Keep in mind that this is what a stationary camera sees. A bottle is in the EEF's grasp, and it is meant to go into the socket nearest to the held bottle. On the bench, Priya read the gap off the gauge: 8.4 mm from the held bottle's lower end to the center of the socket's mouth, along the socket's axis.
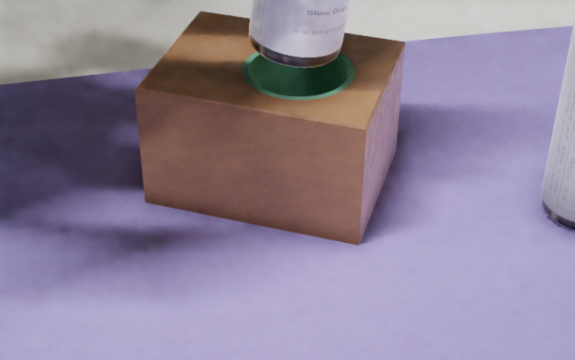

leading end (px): [293, 47]
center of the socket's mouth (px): [298, 70]
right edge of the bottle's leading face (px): [338, 53]
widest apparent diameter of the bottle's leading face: 92 px
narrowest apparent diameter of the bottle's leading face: 43 px
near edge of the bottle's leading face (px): [293, 69]
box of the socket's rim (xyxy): [248, 45, 349, 96]
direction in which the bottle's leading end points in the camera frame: [-0.15, 0.80, 0.58]
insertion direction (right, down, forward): [-0.01, 0.81, 0.59]
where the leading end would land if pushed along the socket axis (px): [293, 75]

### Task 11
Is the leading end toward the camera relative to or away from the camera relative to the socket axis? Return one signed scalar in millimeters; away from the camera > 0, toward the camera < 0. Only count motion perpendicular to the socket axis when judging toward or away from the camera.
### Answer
-3.0

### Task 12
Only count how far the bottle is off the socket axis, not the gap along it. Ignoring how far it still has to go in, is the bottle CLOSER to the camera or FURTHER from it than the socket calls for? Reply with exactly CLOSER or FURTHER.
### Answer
CLOSER

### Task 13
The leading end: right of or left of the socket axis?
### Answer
left

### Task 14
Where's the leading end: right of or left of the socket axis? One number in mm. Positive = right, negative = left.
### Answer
-1.4

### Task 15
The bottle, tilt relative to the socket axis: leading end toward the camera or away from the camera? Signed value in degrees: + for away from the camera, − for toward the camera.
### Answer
-1

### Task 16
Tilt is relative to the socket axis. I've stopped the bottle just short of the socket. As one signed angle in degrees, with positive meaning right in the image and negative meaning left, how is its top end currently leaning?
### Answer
8°

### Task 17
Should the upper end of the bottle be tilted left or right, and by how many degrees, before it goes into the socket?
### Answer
Left, 8 degrees
